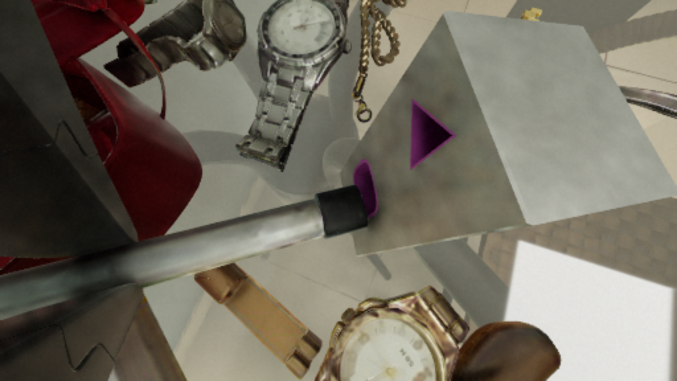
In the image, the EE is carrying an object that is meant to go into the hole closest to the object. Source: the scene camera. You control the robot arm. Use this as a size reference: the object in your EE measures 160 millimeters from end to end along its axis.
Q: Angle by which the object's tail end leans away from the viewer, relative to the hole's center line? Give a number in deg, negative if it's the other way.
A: 3
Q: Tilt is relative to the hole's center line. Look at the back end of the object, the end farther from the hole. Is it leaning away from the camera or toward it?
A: Away
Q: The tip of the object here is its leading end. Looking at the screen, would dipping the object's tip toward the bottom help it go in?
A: Yes
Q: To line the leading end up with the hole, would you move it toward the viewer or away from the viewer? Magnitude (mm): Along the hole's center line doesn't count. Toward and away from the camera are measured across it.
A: toward, 3.9 mm
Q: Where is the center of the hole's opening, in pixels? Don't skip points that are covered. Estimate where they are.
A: (364, 190)
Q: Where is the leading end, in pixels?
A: (360, 206)
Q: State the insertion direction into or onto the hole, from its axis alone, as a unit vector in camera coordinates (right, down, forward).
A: [0.95, -0.11, 0.28]
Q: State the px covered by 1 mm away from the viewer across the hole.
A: 1.2
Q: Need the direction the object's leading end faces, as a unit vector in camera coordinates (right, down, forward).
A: [0.95, -0.23, 0.23]
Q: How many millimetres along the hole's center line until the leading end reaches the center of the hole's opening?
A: 0.5 mm
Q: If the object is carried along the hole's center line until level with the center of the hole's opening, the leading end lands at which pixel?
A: (361, 206)
